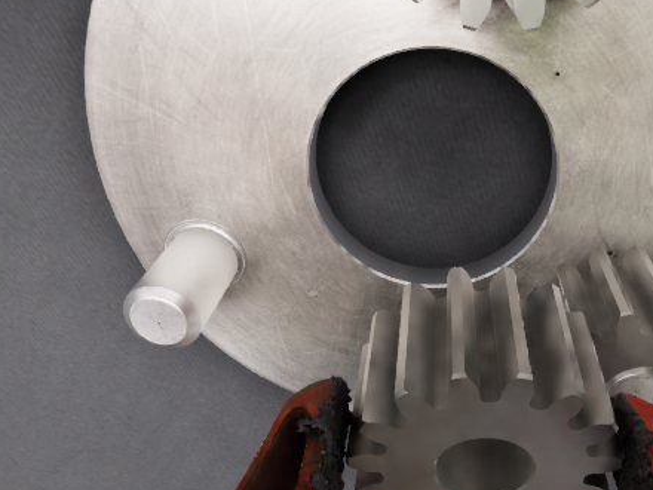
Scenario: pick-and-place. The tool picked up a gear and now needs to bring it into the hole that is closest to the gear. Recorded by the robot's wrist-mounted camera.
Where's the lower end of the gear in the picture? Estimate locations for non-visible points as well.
[476, 357]
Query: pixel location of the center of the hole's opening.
[432, 180]
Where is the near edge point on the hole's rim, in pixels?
[428, 47]
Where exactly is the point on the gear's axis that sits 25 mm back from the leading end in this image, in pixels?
[484, 470]
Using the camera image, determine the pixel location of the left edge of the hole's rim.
[308, 182]
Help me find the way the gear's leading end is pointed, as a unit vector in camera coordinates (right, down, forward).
[0.01, -0.61, 0.79]
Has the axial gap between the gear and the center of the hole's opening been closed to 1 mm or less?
no
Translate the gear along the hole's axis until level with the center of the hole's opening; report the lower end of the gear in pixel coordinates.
[472, 280]
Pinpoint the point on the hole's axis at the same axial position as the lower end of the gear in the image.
[428, 243]
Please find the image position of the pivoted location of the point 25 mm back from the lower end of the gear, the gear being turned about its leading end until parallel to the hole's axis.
[482, 461]
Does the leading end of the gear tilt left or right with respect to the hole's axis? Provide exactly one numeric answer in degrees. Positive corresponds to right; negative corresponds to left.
-1
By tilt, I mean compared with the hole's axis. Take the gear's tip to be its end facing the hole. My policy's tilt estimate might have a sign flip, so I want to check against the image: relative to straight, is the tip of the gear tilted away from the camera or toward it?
The tip is tilted toward the camera.
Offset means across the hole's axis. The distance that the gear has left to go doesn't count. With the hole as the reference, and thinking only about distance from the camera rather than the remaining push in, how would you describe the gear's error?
Further from the camera than the target
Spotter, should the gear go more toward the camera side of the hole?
Yes
